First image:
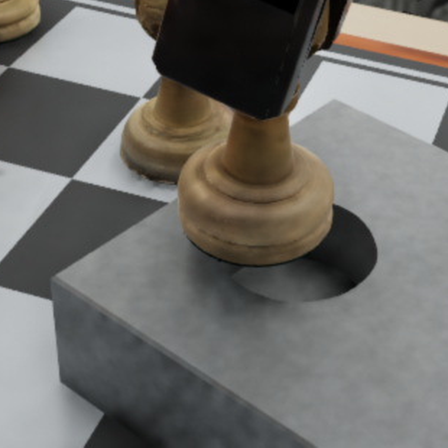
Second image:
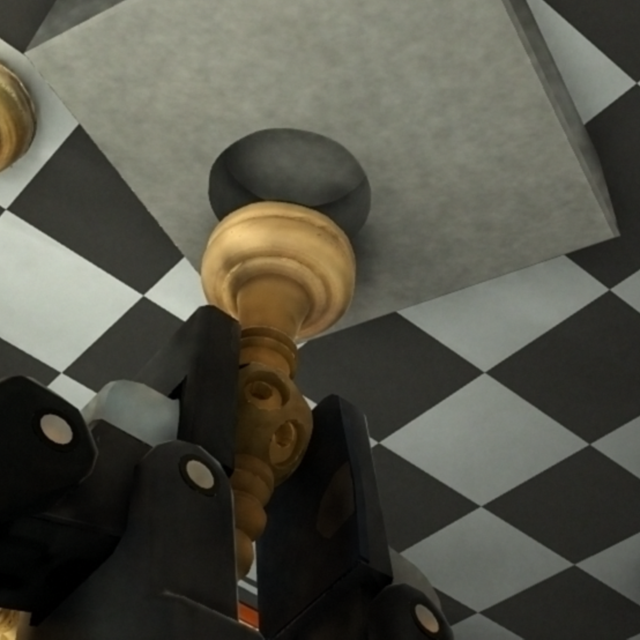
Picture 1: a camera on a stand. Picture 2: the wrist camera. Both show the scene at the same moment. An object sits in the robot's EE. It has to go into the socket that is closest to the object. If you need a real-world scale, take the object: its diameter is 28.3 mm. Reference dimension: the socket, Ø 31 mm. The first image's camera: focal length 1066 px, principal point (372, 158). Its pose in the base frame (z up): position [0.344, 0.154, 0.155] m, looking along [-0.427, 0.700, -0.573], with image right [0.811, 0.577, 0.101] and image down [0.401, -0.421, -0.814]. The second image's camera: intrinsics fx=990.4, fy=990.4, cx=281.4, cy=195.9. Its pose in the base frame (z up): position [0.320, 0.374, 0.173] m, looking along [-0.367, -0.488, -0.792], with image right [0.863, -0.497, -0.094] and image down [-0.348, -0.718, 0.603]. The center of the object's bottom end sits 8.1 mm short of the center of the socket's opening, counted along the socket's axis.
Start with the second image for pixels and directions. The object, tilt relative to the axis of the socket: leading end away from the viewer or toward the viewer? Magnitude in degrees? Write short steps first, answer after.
If it were straight, the object would be seen about 41° from end-on
It's seen about 40° from end-on
Its back end leans 41 - 40 = 1° toward the viewer, so its leading end points away from the viewer
So: 1° away
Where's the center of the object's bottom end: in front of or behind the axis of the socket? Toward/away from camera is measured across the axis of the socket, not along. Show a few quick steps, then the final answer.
The second image: leading end at (281, 257), socket at (288, 196)
The first image: leading end at (254, 218), socket at (296, 245)
Let g be the gap along the axis, d the offset away from the second image's camera, and s the offset to the right in the second image
s ≈ 0.3 mm
In the second image it looks 11.6 mm out along the axis: 0.61 g + 0.79 d = 11.6
In the first image it looks 4.4 mm out along the axis: 0.77 g - 0.2 d - 0.61 s = 4.4
Solving: g = 8.1 mm, d = 8.4 mm
So: Behind
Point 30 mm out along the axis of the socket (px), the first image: (306, 113)
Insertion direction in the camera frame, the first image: [-0.10, 0.81, 0.57]
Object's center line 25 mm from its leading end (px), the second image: (266, 351)
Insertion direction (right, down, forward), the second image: [0.09, -0.60, 0.79]
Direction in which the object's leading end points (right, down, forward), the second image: [0.10, -0.59, 0.80]
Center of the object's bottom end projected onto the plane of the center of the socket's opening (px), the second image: (285, 230)
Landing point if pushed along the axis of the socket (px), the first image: (253, 252)
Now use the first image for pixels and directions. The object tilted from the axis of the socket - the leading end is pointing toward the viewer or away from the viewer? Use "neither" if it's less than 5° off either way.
neither
